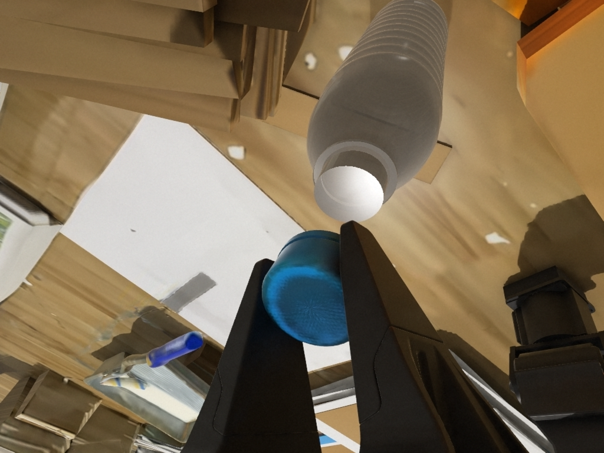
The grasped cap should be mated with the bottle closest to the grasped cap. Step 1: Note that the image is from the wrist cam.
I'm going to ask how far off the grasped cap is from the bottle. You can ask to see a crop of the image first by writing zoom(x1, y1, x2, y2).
zoom(220, 130, 460, 370)
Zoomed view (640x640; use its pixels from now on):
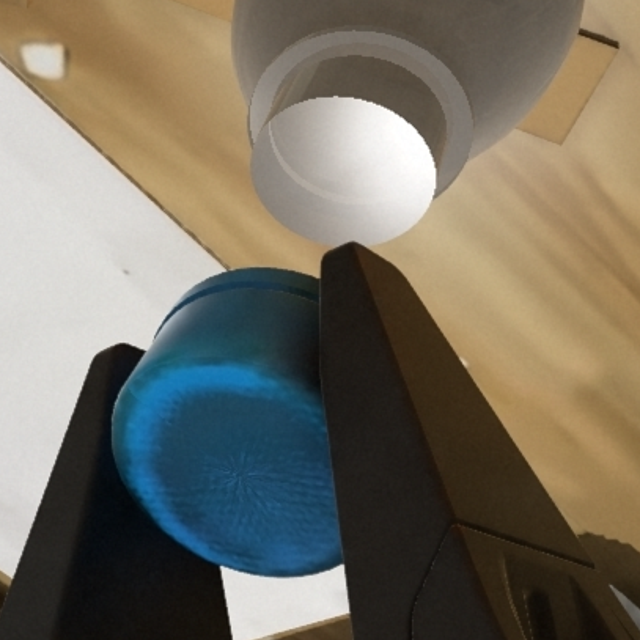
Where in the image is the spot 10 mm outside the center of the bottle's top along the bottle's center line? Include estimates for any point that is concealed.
(329, 220)
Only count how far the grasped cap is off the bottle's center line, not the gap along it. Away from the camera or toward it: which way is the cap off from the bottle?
away
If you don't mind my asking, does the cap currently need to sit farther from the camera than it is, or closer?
closer
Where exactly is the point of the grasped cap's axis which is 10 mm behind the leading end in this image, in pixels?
(258, 438)
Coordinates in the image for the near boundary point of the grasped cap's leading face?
(315, 275)
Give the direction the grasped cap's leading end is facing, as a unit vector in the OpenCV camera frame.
[0.33, -0.49, 0.81]
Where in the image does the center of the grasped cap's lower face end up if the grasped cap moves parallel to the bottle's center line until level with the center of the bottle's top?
(332, 200)
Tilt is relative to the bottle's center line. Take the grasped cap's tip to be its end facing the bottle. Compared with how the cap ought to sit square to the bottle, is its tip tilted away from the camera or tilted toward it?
Away from the camera
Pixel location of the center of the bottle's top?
(340, 176)
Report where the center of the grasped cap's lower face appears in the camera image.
(284, 384)
